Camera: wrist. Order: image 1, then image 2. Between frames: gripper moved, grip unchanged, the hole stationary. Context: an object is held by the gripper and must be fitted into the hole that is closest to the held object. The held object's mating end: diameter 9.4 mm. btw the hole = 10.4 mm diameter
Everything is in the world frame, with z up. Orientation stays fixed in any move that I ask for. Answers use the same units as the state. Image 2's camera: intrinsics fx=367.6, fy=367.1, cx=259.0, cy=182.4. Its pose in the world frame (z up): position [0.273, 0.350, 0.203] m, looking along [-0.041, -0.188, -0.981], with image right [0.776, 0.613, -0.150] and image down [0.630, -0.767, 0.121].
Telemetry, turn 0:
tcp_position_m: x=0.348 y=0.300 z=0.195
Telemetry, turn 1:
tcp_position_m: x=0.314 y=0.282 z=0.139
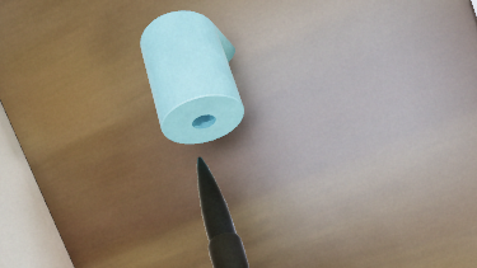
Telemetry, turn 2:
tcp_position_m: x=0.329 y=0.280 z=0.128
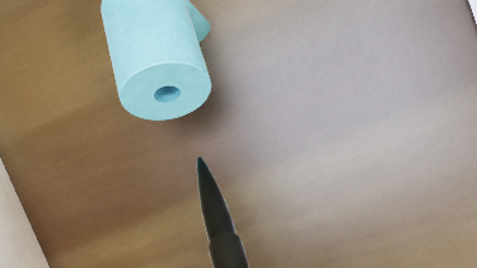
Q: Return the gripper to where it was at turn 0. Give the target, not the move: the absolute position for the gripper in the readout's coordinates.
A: x=0.348 y=0.300 z=0.195
